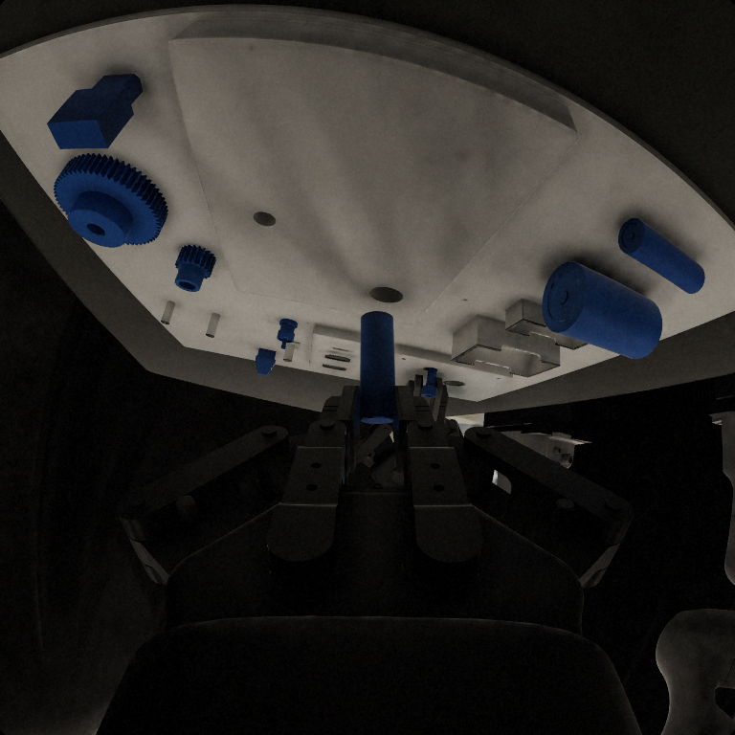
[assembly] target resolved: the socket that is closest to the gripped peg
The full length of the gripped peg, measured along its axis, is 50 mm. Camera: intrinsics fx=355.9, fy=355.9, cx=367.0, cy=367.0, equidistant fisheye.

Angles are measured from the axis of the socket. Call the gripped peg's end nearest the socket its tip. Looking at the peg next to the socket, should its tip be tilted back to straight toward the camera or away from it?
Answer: Its tip should be tilted back toward the camera.
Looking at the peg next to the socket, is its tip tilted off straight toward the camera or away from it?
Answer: Its tip is tilted off away from the camera.
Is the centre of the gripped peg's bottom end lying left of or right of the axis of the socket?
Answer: left
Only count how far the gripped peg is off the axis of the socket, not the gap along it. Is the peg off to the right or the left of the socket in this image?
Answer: The left
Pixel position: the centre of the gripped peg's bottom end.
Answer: (376, 318)
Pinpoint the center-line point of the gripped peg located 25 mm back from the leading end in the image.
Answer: (377, 366)
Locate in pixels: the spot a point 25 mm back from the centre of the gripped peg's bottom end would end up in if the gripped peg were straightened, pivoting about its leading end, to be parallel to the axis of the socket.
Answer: (369, 367)
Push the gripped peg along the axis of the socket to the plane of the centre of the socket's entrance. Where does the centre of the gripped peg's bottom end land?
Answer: (380, 294)
